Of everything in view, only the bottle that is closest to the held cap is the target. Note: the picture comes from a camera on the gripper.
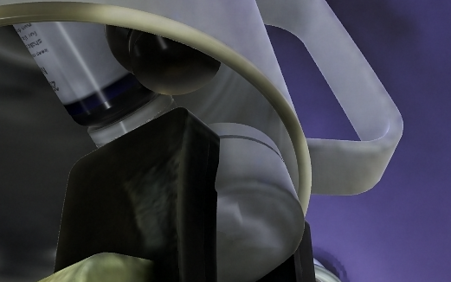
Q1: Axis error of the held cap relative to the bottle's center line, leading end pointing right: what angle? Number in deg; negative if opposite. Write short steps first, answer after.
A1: Leading end at [213, 177]
10 mm back along its center line: [227, 224]
If it were straight, that would be at [224, 227]
The difference has a component of 4.2 px right
At about 7.12 px/mm, that's 4.2 / 7.12 = 0.6 mm
Its back end leans asin(0.6 / 10) = 3° that way, so its leading end points left
Answer: -3
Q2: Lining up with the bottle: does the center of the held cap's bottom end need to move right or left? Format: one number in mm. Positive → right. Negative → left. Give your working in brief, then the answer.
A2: Leading end at [213, 177], bottle at [177, 59]
Gap along the axis ≈ 28.4 mm
Pushed straight on, it lands at [188, 65]
Its miss has a component of 10.4 px right
Scale that way ≈ 5.68 px/mm
Offset = 10.4 / 5.68 = 1.8 mm
Answer: -1.8
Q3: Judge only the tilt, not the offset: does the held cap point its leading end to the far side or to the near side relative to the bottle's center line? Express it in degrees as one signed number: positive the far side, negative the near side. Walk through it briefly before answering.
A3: If it were straight, the held cap would be seen about 46° from end-on
It's seen about 43° from end-on
Its back end leans 46 - 43 = 3° to the near side, so its leading end points to the far side
Answer: 3
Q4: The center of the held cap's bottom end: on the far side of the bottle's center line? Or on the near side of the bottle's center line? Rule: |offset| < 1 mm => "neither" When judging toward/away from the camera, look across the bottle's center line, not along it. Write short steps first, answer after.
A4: Leading end at [213, 177], bottle at [177, 59]
Gap along the axis ≈ 28.4 mm
Pushed straight on, it lands at [188, 65]
Its miss has a component of 7.8 px to the far side
Scale that way ≈ 4.54 px/mm
Offset = 7.8 / 4.54 = 1.7 mm
Answer: Far side
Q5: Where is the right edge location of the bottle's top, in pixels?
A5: [222, 50]
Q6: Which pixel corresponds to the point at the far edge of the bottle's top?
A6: [184, 94]
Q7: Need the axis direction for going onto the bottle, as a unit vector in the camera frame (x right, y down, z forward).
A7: [-0.19, -0.66, 0.72]
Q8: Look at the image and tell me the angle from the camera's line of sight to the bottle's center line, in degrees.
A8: 37
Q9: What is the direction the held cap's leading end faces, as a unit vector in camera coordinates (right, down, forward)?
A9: [-0.25, -0.61, 0.75]
